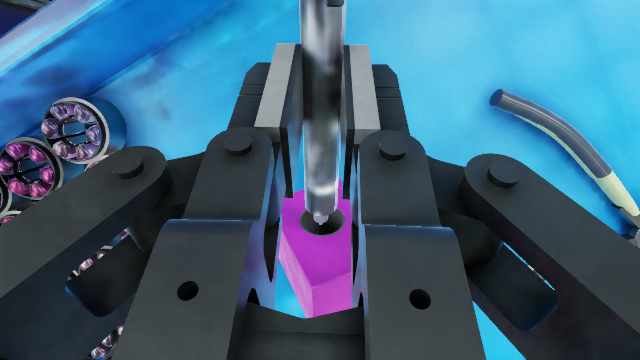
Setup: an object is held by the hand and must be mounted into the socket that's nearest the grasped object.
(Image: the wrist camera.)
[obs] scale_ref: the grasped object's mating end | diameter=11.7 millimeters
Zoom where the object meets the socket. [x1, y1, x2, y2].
[230, 130, 400, 300]
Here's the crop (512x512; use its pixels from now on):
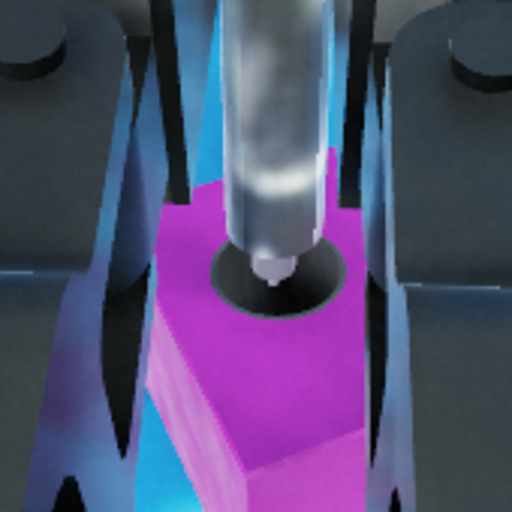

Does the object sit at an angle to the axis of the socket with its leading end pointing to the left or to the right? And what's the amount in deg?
Left, 1°

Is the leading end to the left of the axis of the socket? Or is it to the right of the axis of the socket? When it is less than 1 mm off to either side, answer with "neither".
neither

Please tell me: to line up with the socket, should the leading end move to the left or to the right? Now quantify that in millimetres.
Right, 0.6 mm

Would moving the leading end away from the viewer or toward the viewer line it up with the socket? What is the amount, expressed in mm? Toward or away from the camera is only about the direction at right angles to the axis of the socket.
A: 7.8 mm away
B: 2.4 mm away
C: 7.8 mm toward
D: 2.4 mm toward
A

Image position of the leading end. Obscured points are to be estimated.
(273, 284)

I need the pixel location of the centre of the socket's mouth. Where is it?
(278, 269)

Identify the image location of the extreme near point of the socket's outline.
(278, 316)

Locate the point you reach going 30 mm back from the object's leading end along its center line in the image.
(275, 91)

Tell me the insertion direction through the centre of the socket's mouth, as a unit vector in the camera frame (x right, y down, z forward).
[0.01, 0.79, 0.61]

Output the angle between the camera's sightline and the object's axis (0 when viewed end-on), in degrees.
44°

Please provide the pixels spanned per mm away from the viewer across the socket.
5.2

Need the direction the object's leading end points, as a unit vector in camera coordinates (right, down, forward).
[0.00, 0.78, 0.63]

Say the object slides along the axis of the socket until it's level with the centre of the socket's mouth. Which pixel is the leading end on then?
(274, 311)
